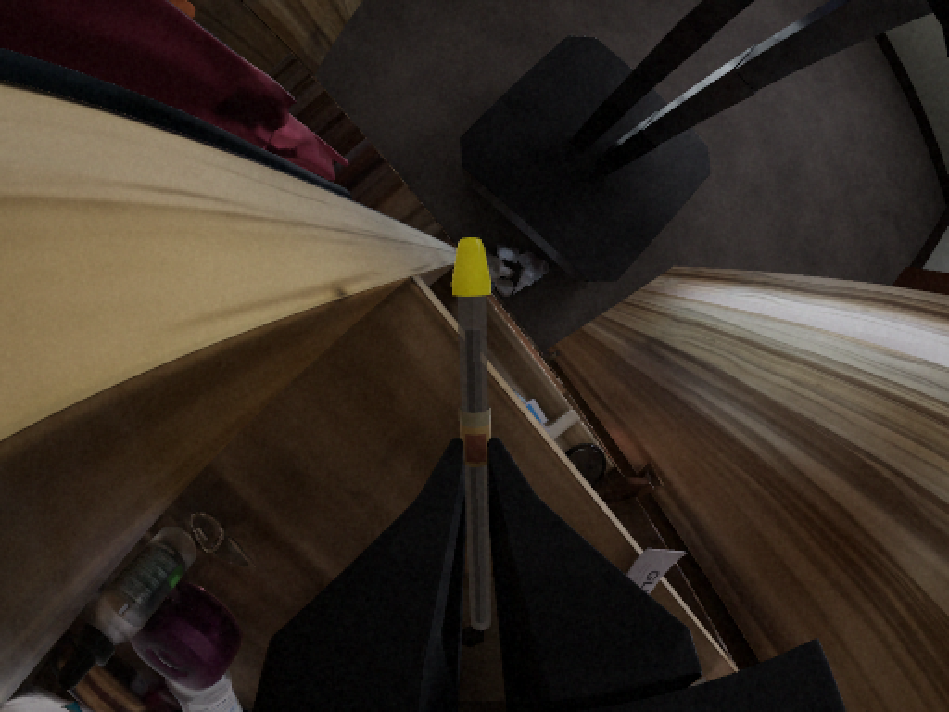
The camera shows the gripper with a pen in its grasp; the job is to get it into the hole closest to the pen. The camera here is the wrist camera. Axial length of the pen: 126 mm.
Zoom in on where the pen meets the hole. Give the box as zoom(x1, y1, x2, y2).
zoom(390, 522, 580, 712)
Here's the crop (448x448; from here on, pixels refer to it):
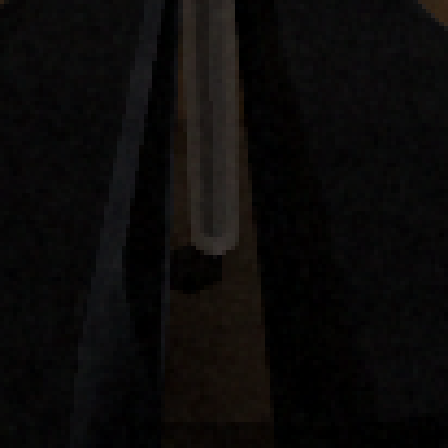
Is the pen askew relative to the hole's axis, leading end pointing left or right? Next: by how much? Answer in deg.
left, 1°
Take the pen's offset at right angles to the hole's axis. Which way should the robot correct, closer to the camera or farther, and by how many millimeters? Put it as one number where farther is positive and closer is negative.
-4.5 mm
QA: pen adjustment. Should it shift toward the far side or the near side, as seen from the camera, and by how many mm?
Near side, 4.5 mm
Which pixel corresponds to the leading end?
[214, 240]
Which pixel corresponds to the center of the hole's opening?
[190, 269]
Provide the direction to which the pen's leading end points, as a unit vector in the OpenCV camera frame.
[0.03, 0.97, 0.24]
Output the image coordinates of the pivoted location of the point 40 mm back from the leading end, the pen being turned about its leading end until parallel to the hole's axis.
[204, 47]
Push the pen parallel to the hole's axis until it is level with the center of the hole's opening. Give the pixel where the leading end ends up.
[215, 245]
